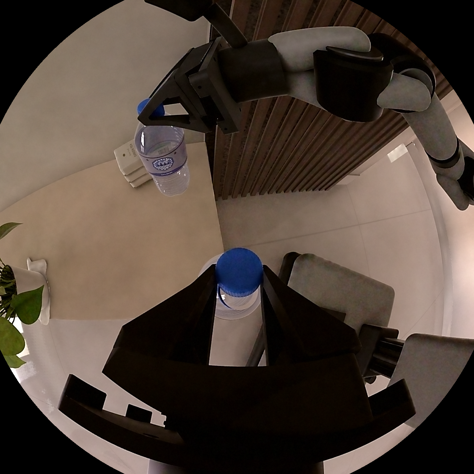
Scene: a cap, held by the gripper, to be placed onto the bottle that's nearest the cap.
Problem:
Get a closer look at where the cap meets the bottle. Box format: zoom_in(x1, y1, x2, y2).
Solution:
zoom_in(180, 200, 300, 320)
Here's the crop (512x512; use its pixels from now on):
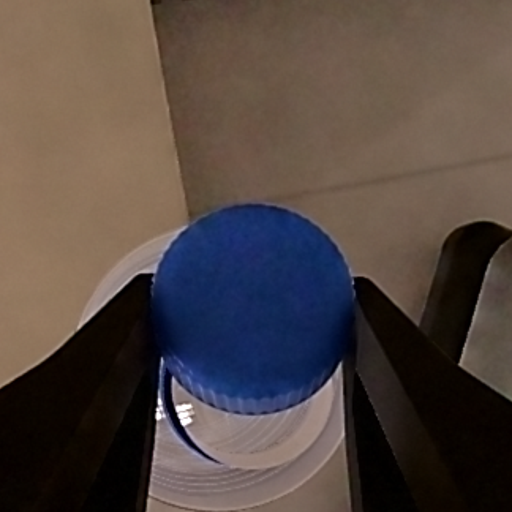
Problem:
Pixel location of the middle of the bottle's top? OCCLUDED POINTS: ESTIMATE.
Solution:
(255, 392)
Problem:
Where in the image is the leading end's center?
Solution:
(252, 320)
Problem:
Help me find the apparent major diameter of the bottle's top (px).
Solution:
159 px
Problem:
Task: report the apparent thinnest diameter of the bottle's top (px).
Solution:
153 px
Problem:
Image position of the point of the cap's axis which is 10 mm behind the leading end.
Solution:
(252, 301)
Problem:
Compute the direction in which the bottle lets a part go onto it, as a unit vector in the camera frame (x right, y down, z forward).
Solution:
[-0.15, 0.20, 0.97]
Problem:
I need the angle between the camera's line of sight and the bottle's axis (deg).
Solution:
11 degrees
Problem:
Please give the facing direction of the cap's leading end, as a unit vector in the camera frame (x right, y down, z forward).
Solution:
[0.01, 0.46, 0.89]
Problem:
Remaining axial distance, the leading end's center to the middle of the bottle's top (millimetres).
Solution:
Can't tell exactly when looking along the axis: probably 0 to 12 mm. A look from the side would settle it.
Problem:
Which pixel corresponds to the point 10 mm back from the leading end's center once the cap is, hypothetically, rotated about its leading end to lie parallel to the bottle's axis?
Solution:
(263, 320)
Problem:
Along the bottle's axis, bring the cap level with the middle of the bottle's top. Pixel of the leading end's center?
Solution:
(245, 319)
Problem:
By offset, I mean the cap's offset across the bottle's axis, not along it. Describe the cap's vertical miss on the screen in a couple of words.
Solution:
Too far up
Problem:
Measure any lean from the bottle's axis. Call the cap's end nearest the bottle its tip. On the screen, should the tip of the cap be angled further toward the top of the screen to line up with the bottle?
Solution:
Yes
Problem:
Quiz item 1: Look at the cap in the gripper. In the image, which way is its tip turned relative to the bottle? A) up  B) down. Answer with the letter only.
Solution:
B
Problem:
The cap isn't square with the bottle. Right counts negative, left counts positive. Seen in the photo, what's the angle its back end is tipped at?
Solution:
8°
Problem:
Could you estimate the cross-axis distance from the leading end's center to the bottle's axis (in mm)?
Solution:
11.9 mm
